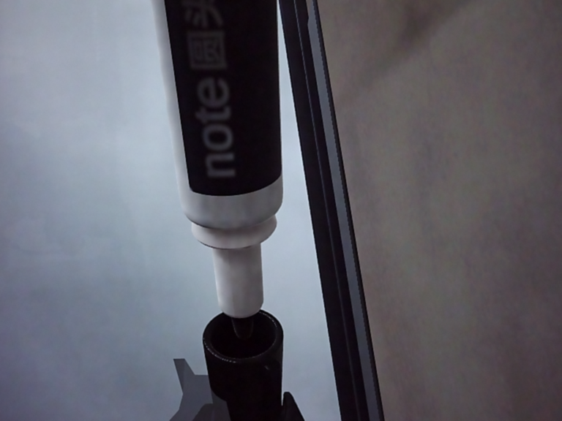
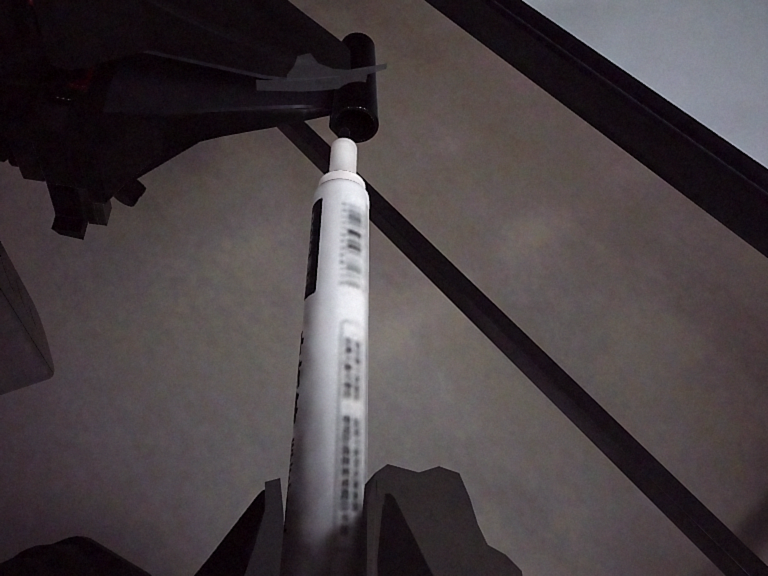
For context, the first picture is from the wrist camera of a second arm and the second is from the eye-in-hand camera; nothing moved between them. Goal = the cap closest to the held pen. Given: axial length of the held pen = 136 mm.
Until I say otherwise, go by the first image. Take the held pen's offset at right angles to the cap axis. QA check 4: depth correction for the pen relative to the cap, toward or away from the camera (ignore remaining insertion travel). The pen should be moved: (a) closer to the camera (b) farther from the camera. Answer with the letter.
b
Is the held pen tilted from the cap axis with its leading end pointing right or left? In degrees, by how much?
Right, 1°
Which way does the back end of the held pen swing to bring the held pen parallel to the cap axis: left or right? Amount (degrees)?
Right, 1°
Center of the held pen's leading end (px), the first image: (244, 337)
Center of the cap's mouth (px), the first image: (243, 333)
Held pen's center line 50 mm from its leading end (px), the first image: (218, 40)
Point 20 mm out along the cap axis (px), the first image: (237, 238)
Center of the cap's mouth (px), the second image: (354, 125)
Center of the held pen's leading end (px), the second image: (344, 128)
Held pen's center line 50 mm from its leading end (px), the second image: (338, 269)
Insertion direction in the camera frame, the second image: [0.00, -0.87, 0.50]
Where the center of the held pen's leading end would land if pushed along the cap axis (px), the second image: (344, 124)
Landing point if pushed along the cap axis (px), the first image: (244, 344)
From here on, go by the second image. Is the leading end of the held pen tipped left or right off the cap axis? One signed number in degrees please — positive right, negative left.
0
